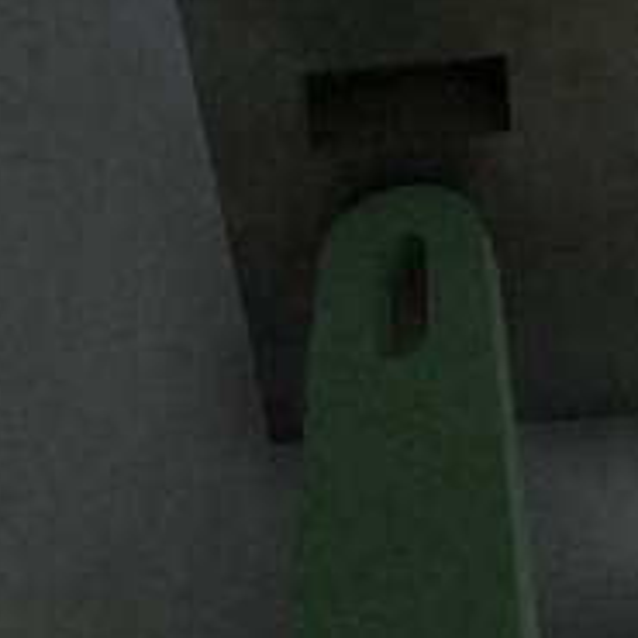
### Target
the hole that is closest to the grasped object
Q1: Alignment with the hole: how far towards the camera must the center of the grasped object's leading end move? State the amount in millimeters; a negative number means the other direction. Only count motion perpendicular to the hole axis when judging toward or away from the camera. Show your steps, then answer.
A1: Leading end at (408,206), hole at (405,103)
Gap along the axis ≈ 2.3 mm
Pushed straight in, it lands at (407,194)
Its miss has a component of 91.3 px further from the camera
Scale that way ≈ 6.21 px/mm
Offset = 91.3 / 6.21 = 14.7 mm
Answer: 14.7

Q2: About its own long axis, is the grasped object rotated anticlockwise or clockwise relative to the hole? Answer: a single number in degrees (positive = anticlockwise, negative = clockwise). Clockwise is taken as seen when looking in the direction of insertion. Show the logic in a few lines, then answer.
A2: Across its leading end, its midline runs from (368,214) to (448,198)
Matched to the hole, that would run from (366,209) to (449,203)
So it's rolled about 11° anticlockwise
Answer: 11

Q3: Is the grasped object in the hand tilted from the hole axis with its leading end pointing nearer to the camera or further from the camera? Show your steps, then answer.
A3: Leading end at (408,206)
50 mm back along its center line: (409,534)
If it were straight, that would be at (422,509)
The difference has a component of 25.8 px further from the camera
At about 5.87 px/mm, that's 25.8 / 5.87 = 4.4 mm
Its rear end leans asin(4.4 / 50) = 5° that way, so its leading end points nearer to the camera
Answer: Nearer

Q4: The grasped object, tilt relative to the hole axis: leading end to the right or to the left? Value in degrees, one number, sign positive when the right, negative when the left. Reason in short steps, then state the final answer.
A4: Leading end at (408,206)
50 mm back along its center line: (409,534)
If it were straight, that would be at (422,509)
The difference has a component of 13.9 px to the left
At about 9.18 px/mm, that's 13.9 / 9.18 = 1.5 mm
Its rear end leans asin(1.5 / 50) = 2° that way, so its leading end points to the right
Answer: 2

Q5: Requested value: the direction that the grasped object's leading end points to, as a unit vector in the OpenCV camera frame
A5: [0.00, -0.76, 0.65]

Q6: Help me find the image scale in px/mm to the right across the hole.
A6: 8.2

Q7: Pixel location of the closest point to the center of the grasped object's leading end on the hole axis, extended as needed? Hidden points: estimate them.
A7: (405,115)
